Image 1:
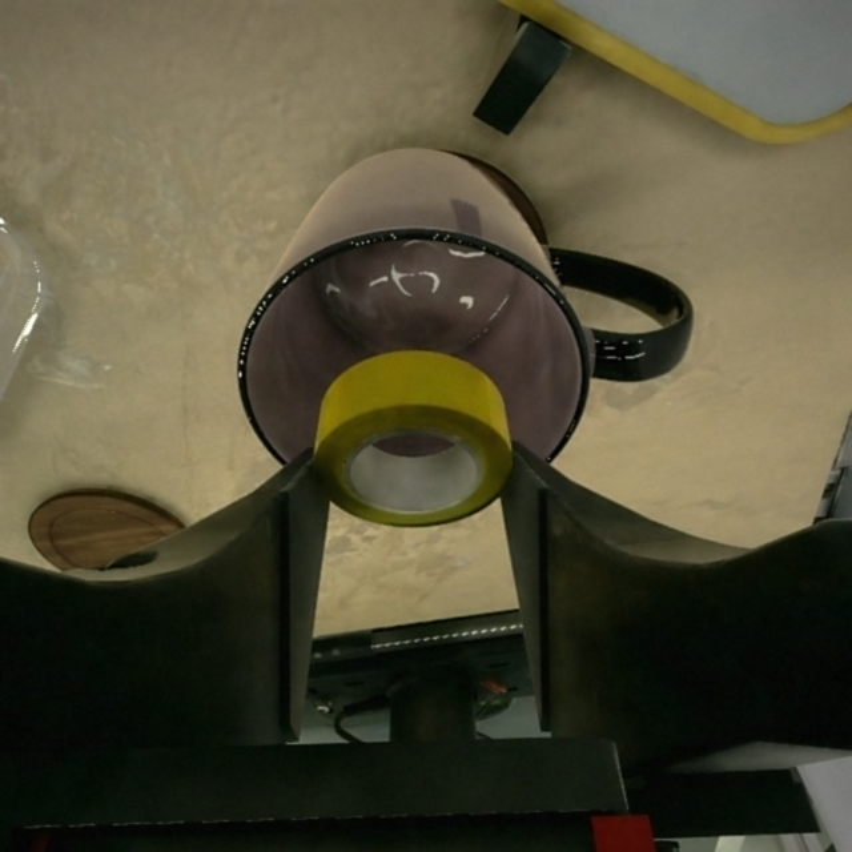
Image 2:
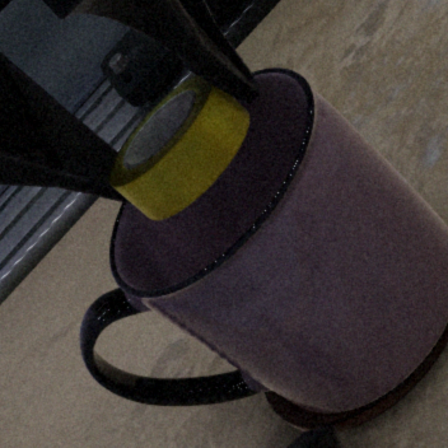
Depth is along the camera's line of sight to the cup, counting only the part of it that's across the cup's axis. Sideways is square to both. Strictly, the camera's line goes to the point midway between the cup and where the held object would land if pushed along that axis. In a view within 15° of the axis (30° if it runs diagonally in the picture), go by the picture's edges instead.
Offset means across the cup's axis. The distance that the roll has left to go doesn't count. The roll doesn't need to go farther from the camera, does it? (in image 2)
No, it doesn't.
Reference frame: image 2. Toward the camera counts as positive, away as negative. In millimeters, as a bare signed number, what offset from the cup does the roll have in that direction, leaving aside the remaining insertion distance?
-3.1
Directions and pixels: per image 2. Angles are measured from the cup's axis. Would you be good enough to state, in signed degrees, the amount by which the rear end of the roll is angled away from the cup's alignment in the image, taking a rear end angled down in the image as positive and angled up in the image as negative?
-2°
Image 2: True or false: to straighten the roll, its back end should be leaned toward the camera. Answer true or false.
true
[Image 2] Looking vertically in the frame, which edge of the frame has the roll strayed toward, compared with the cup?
The top edge
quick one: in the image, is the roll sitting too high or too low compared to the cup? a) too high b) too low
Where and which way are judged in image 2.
a
